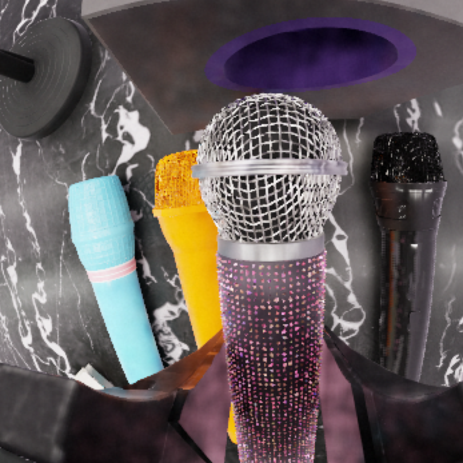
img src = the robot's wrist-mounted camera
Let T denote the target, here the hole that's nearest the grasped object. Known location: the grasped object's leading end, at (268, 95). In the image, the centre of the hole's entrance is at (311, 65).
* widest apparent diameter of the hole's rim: 176 px
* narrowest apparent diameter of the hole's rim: 59 px
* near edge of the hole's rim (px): (314, 27)
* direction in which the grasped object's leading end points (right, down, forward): [-0.01, -0.96, -0.29]
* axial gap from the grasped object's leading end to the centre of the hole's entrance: 0.0065 m
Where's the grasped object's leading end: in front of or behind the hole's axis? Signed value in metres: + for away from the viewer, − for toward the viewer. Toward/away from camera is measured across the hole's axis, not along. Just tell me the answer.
+0.0089
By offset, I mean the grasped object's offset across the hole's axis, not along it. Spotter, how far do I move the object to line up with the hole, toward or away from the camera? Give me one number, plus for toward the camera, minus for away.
+8.9 mm
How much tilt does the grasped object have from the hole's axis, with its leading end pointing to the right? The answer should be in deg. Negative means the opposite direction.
+6
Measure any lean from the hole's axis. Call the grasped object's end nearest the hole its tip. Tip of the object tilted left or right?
Right
